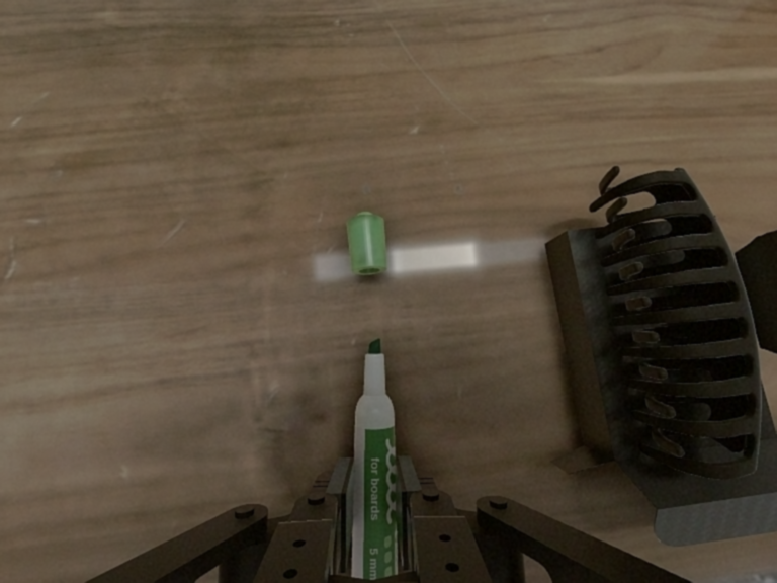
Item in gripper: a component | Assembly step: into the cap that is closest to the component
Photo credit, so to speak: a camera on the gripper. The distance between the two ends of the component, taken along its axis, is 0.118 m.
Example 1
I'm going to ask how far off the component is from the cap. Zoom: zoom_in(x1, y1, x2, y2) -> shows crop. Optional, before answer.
zoom_in(230, 250, 420, 440)
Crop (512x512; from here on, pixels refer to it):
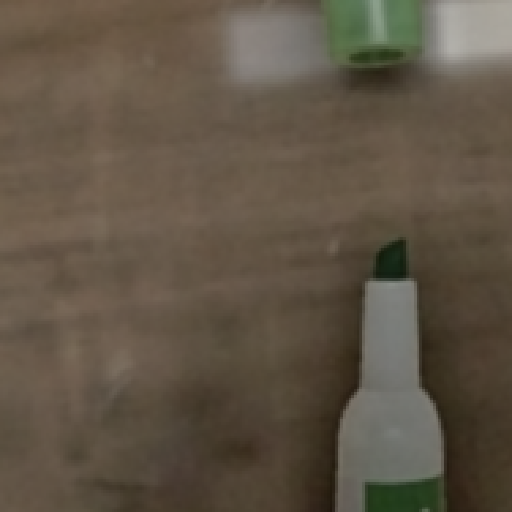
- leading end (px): [395, 237]
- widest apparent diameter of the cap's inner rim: 58 px
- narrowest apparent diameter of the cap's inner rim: 13 px
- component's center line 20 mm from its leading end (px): [395, 368]
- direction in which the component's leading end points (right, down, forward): [-0.01, -0.99, 0.16]
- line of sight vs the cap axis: 77°
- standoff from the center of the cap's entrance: 30 mm
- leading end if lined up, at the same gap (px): [392, 238]
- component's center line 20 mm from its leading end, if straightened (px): [407, 367]
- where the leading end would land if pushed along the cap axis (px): [379, 55]
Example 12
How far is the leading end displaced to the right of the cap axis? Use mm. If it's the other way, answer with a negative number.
0
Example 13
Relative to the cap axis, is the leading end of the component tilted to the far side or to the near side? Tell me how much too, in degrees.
0°
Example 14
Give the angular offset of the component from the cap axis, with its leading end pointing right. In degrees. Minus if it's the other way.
+5
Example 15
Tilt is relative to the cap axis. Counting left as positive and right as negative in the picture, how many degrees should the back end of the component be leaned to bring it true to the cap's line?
-5°
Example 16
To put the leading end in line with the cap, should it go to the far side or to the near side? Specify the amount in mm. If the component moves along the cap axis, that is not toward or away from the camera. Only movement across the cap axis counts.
0 mm
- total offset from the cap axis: 1 mm
